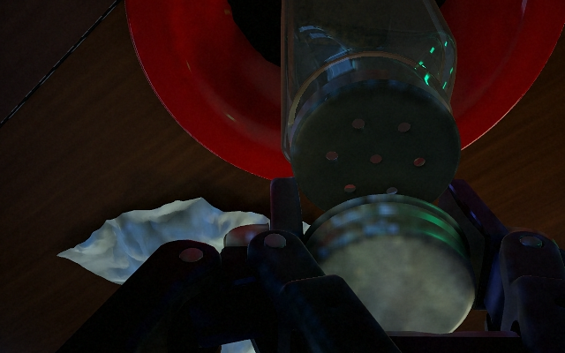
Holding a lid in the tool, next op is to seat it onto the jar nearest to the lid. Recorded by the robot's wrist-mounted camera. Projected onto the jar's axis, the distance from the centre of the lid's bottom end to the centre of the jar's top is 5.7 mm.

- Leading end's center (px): [382, 263]
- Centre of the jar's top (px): [375, 160]
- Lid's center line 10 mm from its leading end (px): [388, 292]
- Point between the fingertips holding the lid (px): [364, 204]
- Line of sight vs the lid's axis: 46 deg
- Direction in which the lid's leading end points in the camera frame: [-0.01, -0.59, 0.81]
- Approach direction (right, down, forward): [-0.03, -0.62, 0.79]
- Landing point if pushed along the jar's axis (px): [378, 247]
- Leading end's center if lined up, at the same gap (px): [379, 175]
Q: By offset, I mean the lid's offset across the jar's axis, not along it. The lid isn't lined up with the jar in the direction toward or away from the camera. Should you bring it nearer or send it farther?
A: Nearer
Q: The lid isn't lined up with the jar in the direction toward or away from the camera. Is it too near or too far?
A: Too far
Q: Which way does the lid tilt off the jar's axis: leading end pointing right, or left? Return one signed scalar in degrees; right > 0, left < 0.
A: +1
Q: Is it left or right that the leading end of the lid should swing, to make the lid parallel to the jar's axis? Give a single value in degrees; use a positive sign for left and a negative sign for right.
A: +1
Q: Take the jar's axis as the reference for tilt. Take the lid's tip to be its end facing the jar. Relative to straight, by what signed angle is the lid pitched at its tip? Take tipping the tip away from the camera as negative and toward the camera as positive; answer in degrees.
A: -2°
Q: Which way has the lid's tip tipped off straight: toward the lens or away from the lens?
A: Away from the lens, by 2°.
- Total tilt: 2 deg
